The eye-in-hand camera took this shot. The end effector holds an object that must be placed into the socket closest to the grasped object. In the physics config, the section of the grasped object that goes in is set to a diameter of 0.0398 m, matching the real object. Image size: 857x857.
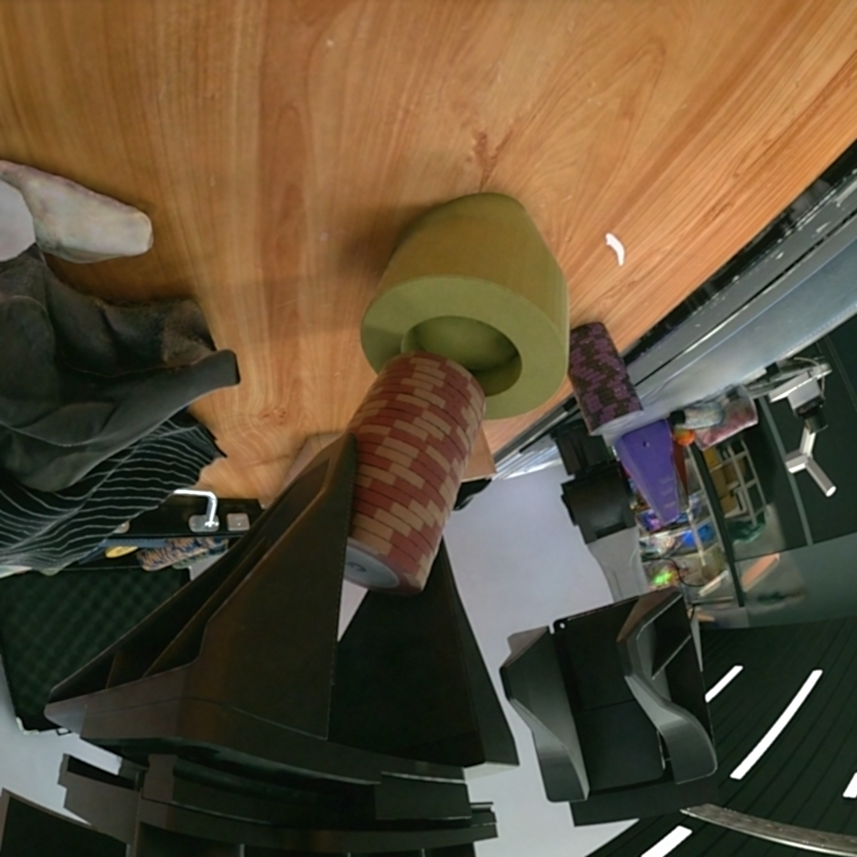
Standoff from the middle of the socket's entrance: 7 mm
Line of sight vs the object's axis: 48.2 degrees

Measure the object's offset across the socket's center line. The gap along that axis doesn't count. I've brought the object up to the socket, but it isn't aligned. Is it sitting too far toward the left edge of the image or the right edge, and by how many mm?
The left edge, 7 mm

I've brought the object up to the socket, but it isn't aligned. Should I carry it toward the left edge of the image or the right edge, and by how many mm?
The right edge, 7 mm

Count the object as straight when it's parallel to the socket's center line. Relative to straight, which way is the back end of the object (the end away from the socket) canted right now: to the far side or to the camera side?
Camera side

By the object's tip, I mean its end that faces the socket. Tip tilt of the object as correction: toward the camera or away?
As correction, the tip should be tilted 7.7° toward the camera.
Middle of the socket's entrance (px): [460, 361]
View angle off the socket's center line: 49.8 degrees
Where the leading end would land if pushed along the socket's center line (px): [435, 380]
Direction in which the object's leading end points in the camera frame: [0.32, -0.73, 0.61]

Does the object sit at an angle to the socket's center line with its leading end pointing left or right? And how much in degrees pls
6.6 degrees right

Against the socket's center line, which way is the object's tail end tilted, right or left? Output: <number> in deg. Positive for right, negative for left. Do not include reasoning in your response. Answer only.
-6.6
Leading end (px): [431, 395]

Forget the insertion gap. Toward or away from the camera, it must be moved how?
Toward the camera

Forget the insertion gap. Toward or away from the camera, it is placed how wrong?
Too far away from the camera
